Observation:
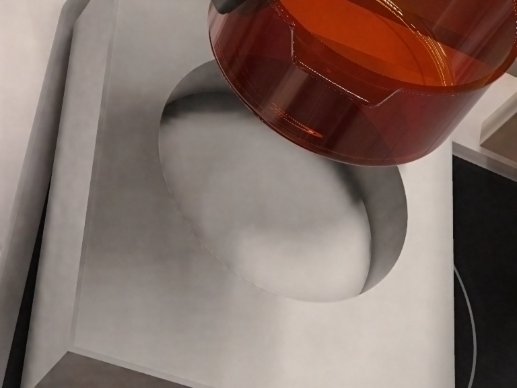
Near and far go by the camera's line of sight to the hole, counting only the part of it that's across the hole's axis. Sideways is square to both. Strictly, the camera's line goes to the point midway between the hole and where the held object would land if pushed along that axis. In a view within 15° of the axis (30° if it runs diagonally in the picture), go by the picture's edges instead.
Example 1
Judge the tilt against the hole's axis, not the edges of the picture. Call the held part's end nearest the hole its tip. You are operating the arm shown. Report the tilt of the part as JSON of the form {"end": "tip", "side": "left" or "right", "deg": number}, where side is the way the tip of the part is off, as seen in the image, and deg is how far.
{"end": "tip", "side": "right", "deg": 8}
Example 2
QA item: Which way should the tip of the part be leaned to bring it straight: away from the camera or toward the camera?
The tip should be leaned 2° away from the camera.
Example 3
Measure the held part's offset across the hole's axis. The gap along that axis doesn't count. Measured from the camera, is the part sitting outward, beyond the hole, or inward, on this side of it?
Outward
